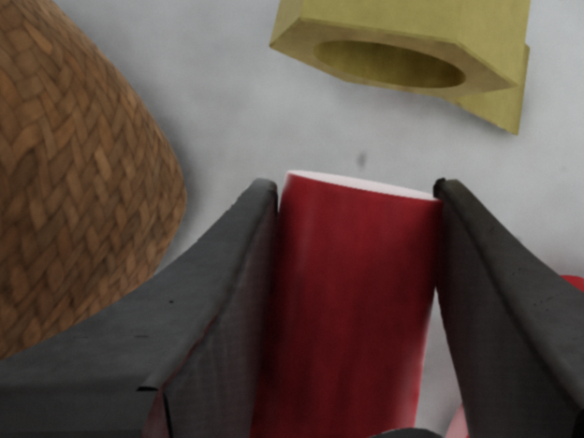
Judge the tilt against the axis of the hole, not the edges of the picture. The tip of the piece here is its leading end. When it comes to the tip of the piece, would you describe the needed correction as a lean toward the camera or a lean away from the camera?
Away
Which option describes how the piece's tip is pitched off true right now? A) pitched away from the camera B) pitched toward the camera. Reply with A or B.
B
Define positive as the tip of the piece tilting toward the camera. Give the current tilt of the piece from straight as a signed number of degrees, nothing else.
4
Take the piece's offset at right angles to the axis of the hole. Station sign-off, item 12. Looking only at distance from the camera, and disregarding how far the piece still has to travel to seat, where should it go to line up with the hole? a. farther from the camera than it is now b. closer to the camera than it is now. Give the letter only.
a
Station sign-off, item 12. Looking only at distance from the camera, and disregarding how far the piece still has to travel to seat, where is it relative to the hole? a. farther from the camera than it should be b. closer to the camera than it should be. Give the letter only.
b
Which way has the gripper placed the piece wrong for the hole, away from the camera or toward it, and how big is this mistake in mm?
Toward the camera, 7.0 mm.
